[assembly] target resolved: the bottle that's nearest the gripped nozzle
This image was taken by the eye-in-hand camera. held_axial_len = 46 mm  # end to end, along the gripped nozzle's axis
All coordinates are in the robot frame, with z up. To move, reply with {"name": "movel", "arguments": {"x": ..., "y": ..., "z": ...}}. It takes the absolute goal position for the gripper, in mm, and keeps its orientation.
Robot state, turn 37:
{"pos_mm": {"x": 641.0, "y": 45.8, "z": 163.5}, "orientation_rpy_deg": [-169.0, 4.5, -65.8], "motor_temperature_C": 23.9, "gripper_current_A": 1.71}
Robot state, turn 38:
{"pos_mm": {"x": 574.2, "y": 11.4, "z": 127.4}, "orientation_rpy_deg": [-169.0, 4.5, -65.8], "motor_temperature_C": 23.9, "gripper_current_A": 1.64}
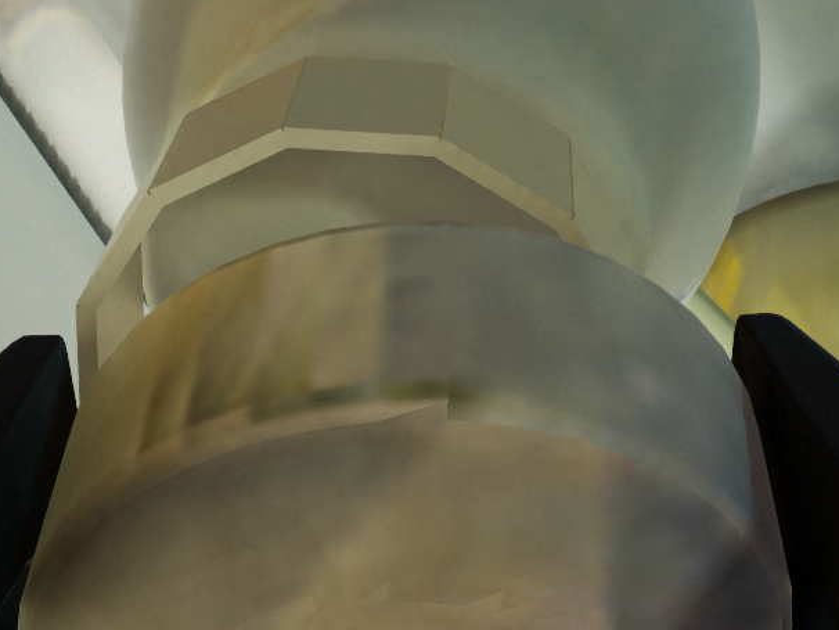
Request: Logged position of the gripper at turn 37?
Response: {"x": 641.0, "y": 45.8, "z": 163.5}
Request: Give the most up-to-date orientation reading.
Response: [-169.0, 4.5, -65.8]
